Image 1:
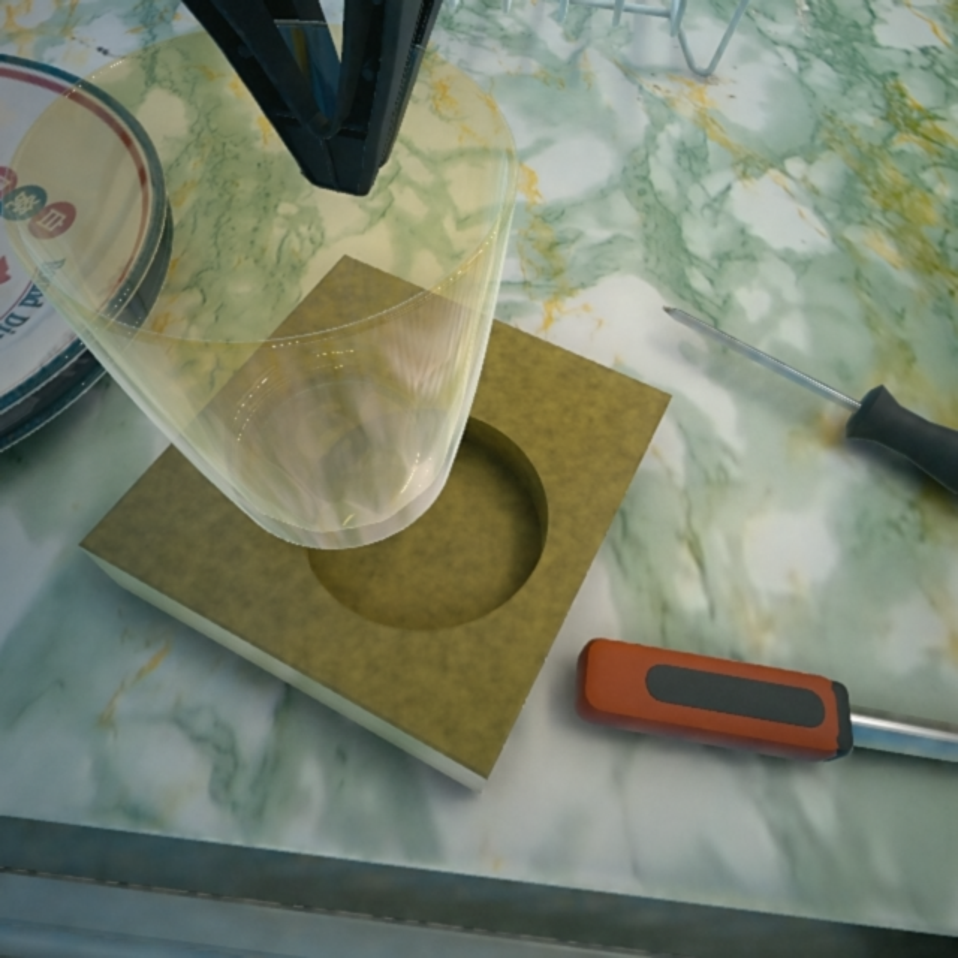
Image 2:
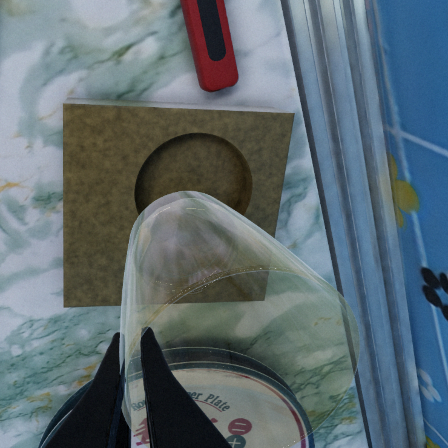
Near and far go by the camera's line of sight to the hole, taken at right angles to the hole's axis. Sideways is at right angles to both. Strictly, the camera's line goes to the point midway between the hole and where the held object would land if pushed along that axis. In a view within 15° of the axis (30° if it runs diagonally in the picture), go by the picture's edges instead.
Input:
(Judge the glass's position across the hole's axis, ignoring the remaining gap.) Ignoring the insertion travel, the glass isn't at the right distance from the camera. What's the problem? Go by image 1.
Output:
It's too far from the camera.

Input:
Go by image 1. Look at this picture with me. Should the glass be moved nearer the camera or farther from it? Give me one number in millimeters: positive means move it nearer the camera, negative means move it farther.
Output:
+21.1 mm

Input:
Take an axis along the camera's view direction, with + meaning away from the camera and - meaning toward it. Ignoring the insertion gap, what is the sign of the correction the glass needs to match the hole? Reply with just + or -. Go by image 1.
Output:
-

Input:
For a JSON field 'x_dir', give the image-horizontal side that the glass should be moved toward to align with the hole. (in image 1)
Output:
right

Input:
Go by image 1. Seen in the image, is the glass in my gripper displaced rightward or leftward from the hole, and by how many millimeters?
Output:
Leftward, 20.0 mm

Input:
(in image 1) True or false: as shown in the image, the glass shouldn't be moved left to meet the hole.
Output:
True
